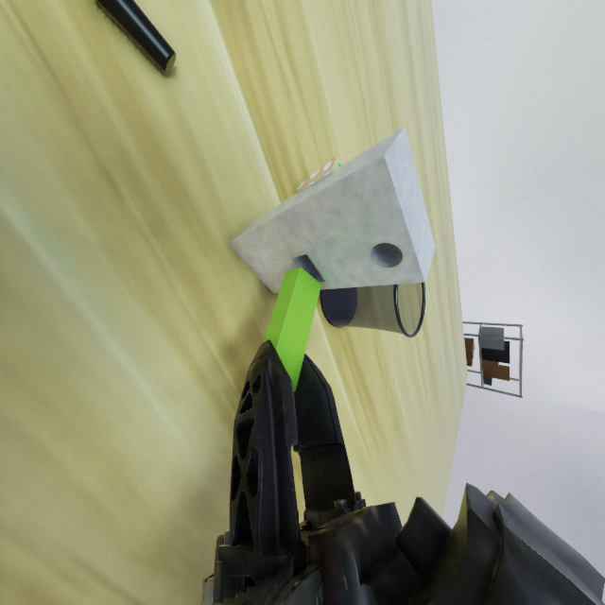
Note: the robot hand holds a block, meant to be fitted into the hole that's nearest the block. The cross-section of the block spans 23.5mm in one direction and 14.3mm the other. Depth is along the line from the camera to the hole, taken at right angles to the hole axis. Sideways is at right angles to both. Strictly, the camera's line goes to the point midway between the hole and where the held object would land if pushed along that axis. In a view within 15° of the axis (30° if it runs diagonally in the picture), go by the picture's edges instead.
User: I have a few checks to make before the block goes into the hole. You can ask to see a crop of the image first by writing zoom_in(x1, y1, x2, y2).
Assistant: zoom_in(220, 200, 390, 370)
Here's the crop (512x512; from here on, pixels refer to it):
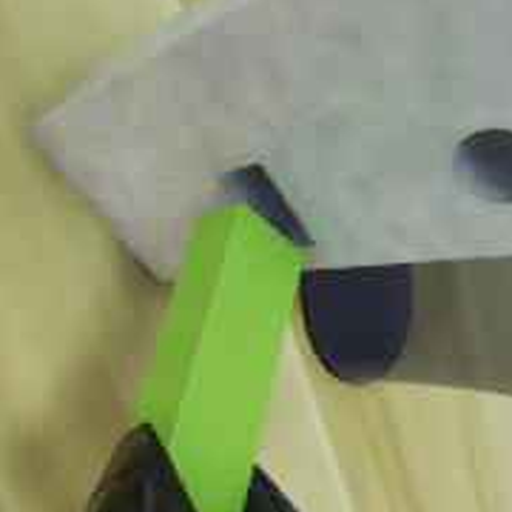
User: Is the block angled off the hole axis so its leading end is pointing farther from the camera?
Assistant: No
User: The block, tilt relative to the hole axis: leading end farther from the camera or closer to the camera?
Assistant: Closer
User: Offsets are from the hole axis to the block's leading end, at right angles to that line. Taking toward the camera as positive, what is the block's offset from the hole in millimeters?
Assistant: -4 mm
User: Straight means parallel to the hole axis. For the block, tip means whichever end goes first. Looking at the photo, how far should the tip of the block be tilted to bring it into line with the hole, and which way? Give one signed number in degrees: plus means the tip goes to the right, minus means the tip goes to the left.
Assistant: 17°
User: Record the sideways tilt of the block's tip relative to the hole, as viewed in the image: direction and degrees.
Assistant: Left, 17°
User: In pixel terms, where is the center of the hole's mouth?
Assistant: (265, 210)
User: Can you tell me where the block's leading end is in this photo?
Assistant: (252, 233)
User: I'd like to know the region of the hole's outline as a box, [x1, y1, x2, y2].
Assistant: [213, 162, 316, 251]
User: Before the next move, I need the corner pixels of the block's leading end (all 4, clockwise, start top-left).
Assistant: (197, 212), (242, 200), (305, 253), (261, 260)
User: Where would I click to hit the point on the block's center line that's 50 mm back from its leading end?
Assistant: (193, 444)
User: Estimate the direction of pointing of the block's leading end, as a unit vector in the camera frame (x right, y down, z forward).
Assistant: [0.24, -0.91, 0.35]
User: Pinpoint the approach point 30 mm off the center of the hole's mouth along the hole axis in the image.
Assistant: (198, 309)
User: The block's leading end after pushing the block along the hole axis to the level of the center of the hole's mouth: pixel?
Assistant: (260, 221)
